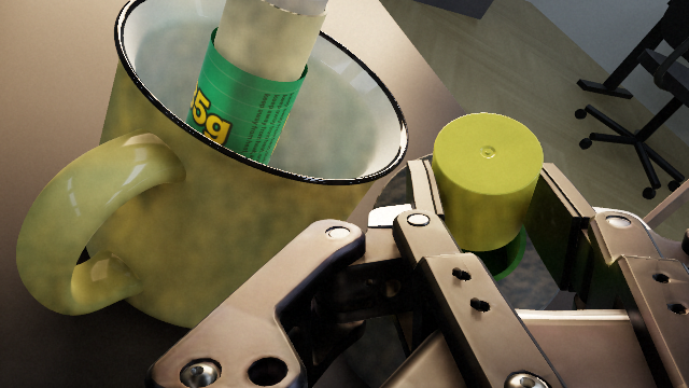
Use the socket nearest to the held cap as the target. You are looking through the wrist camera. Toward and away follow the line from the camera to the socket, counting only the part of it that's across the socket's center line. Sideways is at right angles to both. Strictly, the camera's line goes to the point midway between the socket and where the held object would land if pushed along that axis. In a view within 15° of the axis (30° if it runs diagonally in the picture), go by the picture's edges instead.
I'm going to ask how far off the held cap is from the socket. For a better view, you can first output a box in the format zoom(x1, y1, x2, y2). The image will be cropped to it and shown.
zoom(360, 120, 560, 320)
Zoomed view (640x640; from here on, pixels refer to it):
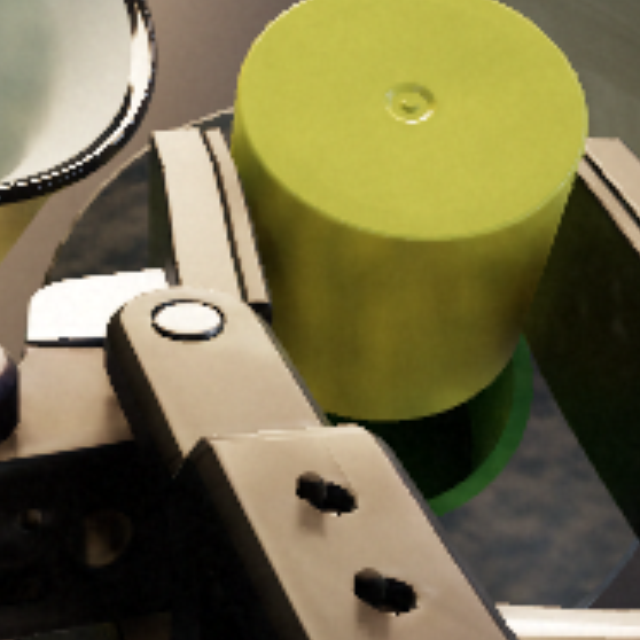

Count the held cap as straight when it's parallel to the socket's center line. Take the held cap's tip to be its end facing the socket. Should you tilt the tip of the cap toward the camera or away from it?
away

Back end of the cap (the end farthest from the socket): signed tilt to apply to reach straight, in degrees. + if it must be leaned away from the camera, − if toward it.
-4.2°

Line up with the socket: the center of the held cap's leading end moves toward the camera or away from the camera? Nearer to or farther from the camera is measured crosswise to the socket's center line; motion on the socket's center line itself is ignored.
toward

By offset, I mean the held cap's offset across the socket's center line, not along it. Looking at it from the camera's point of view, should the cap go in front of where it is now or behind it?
front

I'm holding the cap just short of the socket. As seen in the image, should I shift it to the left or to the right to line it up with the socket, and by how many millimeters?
To the right, 1.0 mm

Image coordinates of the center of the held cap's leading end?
x=368, y=290

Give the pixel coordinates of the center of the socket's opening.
x=351, y=358

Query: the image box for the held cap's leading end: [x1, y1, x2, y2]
[216, 171, 523, 421]

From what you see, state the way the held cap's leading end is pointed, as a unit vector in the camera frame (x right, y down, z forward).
[0.06, 0.58, 0.81]

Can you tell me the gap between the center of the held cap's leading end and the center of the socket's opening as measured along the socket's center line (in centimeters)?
1.07

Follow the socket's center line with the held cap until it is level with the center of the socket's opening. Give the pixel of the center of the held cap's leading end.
x=348, y=338
